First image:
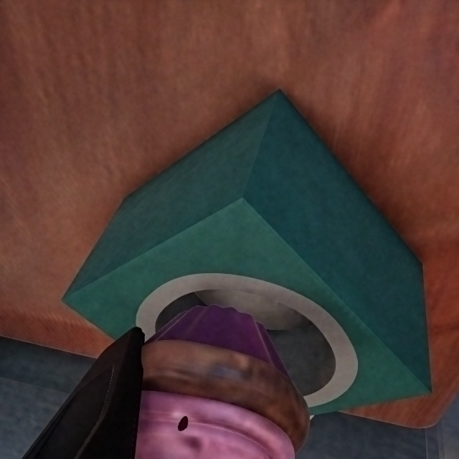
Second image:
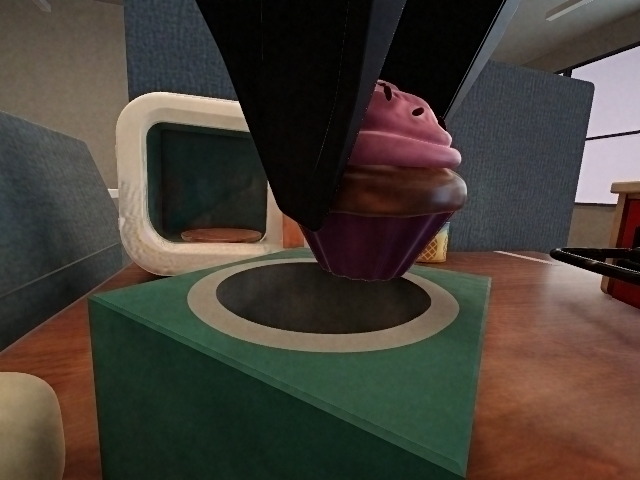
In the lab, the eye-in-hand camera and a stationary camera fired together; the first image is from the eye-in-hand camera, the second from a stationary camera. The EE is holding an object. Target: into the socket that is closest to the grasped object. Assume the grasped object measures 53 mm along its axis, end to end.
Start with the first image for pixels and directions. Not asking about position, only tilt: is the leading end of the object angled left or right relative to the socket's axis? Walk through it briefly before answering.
Leading end at [221, 330]
30 mm back along its center line: [201, 434]
If it were straight, that would be at [192, 431]
The difference has a component of 9.7 px right
At about 4.1 px/mm, that's 9.7 / 4.1 = 2.4 mm
Its back end leans asin(2.4 / 30) = 5° that way, so its leading end points left
Answer: left

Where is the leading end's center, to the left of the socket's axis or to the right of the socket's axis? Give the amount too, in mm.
left, 7.7 mm

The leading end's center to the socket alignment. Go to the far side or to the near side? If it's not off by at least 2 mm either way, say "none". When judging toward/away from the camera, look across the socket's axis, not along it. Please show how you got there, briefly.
The first image: leading end at [221, 330], socket at [243, 350]
The second image: leading end at [361, 266], socket at [323, 286]
Let g be the gap along the axis, d the offset away from the first image's camera, and s the offset to the right in the first image
s ≈ -7.7 mm
In the first image it looks -3.9 mm out along the axis: 0.85 g + 0.53 d + 0.02 s = -3.9
In the second image it looks 11.6 mm across the axis (right is positive): -0.99 d + 0.16 s = 11.6
Solving: g = 3.7 mm, d = -13.0 mm
Answer: far side
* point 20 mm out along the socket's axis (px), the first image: [228, 410]
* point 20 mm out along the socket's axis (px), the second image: [327, 215]
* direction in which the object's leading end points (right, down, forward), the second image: [-0.05, 0.97, 0.24]
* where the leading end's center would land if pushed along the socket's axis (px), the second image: [361, 278]
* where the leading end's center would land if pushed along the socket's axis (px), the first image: [224, 320]

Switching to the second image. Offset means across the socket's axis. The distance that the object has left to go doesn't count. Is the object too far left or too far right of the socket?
right

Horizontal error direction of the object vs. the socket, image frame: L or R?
R
